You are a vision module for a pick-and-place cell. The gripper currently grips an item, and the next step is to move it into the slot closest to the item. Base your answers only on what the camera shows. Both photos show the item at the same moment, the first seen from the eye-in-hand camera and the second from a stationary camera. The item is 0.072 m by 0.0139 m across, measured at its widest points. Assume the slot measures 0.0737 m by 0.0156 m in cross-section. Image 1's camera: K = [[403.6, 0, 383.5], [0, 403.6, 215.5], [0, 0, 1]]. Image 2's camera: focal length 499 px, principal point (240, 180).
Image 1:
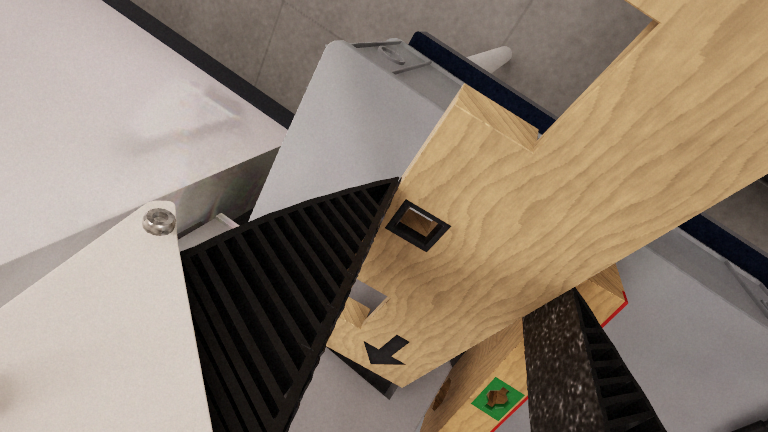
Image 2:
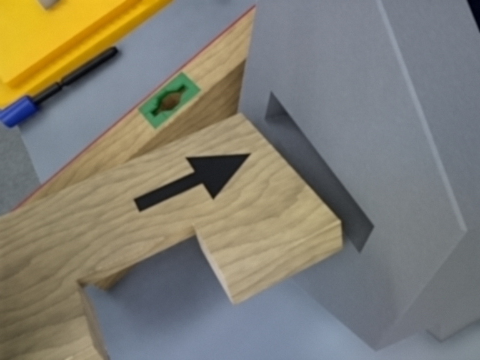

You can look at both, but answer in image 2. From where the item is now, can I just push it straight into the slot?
Not yet. Swing the item's back end 11° up in the image and 10° toward the camera, pivoting on its leading end. Roll it 11° clockwise, as seen from its back end. Then guide it straight in.
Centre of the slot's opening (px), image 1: (352, 352)
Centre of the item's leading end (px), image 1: (355, 350)
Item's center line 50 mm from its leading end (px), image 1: (387, 320)
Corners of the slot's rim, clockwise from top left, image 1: (316, 306), (403, 378), (389, 400), (300, 325)
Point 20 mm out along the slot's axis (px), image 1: (359, 349)
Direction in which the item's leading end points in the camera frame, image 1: [-0.39, 0.56, 0.73]
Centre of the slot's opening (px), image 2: (311, 165)
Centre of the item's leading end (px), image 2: (286, 172)
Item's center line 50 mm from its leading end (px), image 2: (161, 231)
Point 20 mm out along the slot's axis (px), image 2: (264, 176)
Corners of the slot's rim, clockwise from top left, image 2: (270, 90), (374, 226), (359, 254), (264, 119)
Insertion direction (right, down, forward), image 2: [0.90, -0.22, 0.38]
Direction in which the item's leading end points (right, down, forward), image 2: [0.89, -0.41, 0.21]
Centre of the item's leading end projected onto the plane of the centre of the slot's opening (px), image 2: (311, 166)
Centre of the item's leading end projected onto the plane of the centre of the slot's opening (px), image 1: (352, 351)
